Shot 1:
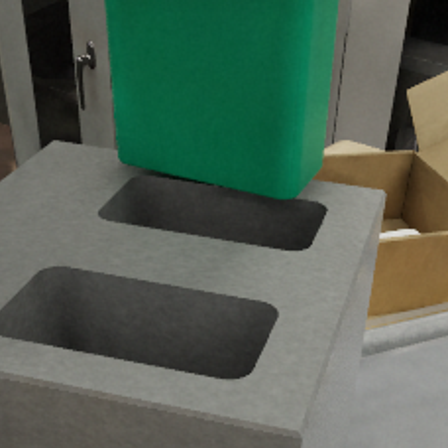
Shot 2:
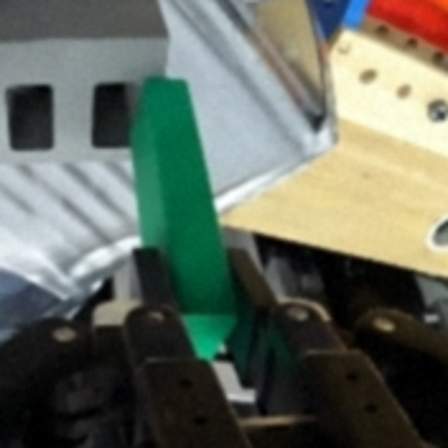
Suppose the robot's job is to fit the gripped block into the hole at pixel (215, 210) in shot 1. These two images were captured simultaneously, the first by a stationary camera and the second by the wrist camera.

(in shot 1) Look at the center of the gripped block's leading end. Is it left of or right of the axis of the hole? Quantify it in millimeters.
right, 0.8 mm

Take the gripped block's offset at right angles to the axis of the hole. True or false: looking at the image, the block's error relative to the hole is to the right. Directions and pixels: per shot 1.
True

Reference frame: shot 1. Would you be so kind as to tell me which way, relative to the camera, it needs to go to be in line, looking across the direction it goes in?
Toward the camera

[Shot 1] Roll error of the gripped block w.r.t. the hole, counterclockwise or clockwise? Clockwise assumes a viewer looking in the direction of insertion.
clockwise

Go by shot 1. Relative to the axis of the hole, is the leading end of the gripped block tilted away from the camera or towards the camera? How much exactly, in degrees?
away, 2°
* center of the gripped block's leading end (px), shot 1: (221, 163)
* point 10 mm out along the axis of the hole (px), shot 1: (215, 135)
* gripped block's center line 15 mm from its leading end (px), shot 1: (221, 54)
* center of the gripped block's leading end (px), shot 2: (157, 110)
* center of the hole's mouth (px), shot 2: (115, 116)
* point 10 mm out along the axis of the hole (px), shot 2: (118, 136)
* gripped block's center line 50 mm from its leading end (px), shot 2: (176, 223)
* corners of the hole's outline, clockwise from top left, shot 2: (93, 83), (141, 82), (135, 147), (91, 148)
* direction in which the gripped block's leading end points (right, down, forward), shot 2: [-0.02, -0.76, 0.65]
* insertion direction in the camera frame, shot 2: [-0.06, -0.75, 0.66]
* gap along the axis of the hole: 0.9 mm
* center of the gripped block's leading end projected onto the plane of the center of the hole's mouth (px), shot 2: (157, 108)
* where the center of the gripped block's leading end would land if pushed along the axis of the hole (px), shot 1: (220, 168)
